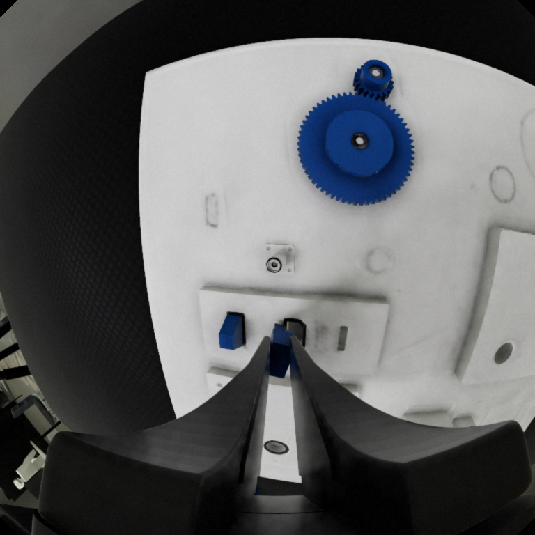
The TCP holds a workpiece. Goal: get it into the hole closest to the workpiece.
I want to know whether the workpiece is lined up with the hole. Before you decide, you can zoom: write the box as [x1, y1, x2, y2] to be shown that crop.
[230, 280, 330, 380]
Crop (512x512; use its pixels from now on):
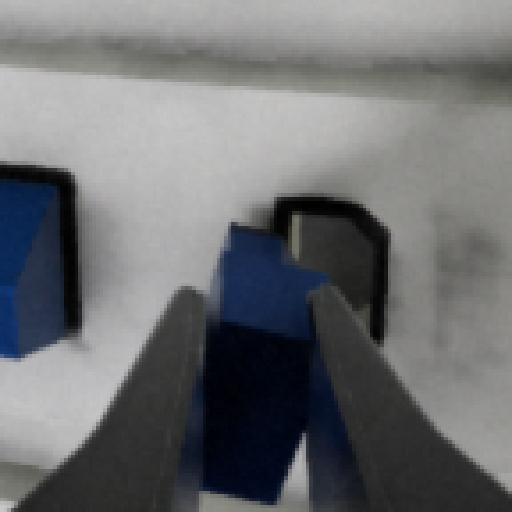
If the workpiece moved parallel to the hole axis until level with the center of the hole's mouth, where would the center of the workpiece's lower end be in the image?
(253, 280)
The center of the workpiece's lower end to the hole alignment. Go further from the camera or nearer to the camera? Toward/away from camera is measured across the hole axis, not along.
Nearer
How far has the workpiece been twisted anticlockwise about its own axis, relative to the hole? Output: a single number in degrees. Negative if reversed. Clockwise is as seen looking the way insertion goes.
-15
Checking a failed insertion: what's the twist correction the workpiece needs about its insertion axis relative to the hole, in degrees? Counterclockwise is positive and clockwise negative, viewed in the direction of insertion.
15°
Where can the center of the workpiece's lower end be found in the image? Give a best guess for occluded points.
(247, 295)
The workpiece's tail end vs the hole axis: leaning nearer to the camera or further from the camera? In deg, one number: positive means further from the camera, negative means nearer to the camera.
-3
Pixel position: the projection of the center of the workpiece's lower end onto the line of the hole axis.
(325, 301)
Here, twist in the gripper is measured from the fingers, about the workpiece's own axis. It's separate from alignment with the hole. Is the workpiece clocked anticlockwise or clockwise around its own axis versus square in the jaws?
Clockwise
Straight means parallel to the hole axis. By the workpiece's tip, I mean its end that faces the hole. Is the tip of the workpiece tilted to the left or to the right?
The tip is tilted to the left.
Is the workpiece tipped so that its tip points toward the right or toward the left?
Its tip points toward the left.
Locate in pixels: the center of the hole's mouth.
(329, 286)
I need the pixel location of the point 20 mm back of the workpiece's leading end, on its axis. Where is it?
(249, 391)
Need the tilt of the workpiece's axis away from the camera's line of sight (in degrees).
30°
